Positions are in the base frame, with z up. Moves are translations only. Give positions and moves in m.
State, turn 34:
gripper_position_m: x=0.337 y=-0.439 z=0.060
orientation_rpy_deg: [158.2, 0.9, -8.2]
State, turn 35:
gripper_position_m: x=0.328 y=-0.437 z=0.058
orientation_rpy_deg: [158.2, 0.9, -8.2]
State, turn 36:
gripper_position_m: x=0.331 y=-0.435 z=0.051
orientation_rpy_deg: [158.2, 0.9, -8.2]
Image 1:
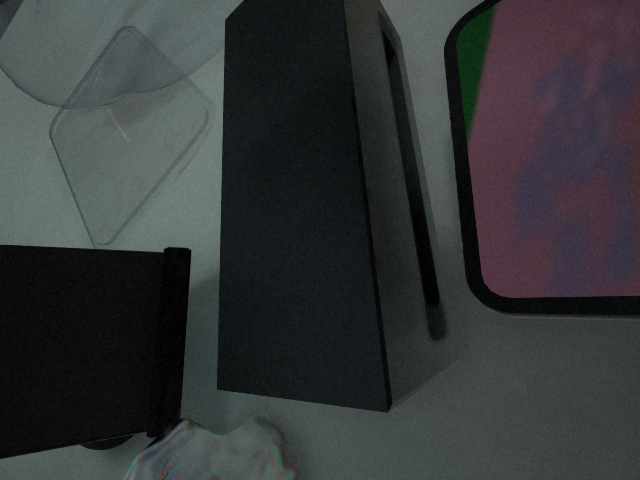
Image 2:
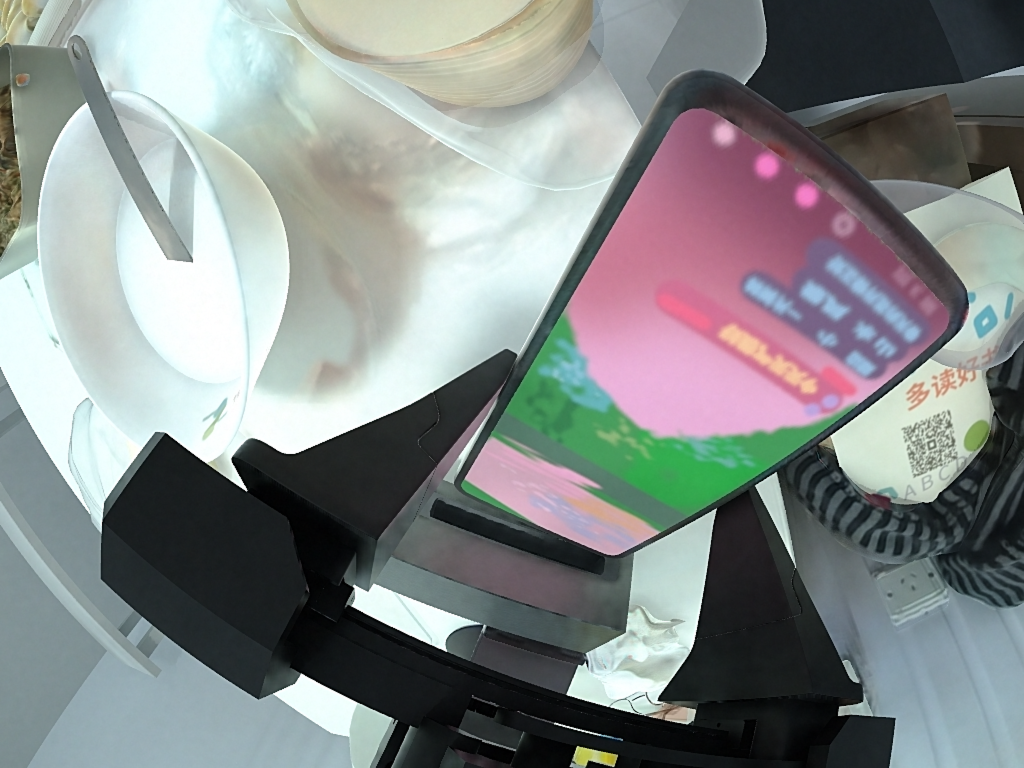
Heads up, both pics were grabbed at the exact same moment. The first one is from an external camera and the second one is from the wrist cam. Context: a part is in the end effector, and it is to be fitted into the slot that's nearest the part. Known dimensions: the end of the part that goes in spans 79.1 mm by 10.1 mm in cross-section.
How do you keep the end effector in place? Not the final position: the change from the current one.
x=0.000 y=0.000 z=0.000
